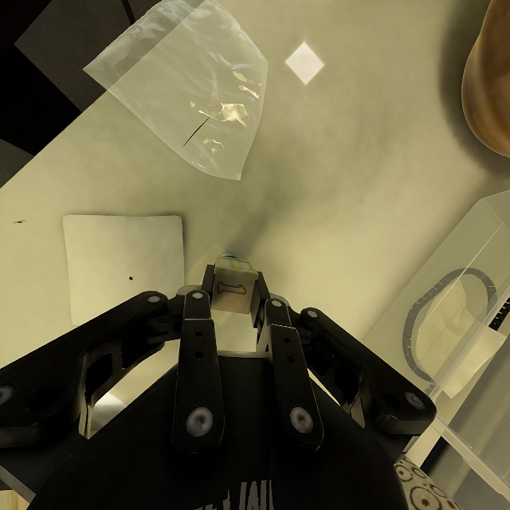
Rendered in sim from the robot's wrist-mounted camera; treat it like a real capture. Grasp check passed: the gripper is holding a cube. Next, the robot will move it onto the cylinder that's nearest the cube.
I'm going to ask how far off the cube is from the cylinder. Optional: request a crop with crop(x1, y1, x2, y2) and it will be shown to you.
crop(180, 230, 280, 330)
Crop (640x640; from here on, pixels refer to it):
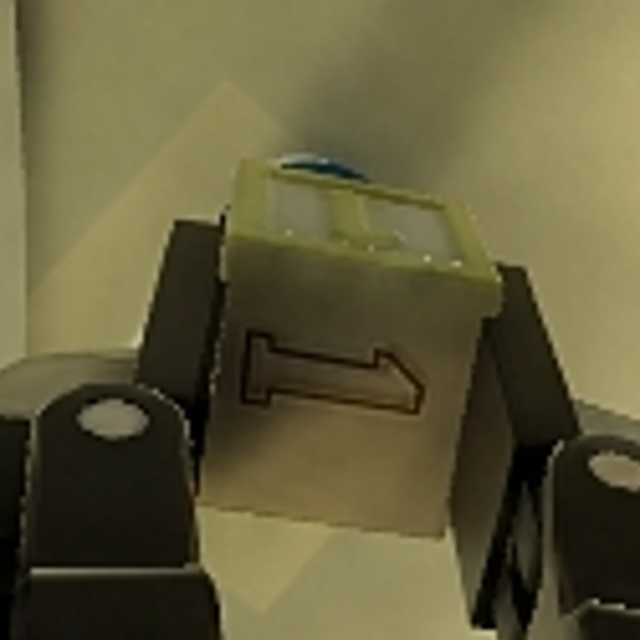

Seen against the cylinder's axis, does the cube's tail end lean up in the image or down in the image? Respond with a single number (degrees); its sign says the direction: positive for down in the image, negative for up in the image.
13

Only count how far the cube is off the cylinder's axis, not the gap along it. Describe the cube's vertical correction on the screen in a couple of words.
Move it up

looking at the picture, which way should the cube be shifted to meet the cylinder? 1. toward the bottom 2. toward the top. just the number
2

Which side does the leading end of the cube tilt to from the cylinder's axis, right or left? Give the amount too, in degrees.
1 deg right
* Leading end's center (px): (331, 293)
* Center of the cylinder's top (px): (309, 257)
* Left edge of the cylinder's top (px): (209, 259)
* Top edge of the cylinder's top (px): (309, 159)
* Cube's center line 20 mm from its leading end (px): (338, 353)
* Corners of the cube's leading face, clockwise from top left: (237, 156), (469, 197), (419, 419), (194, 388)
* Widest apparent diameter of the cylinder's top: 197 px
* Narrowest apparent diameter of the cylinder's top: 191 px
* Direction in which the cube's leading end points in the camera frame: [-0.15, -0.24, 0.96]
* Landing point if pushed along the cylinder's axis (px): (322, 270)
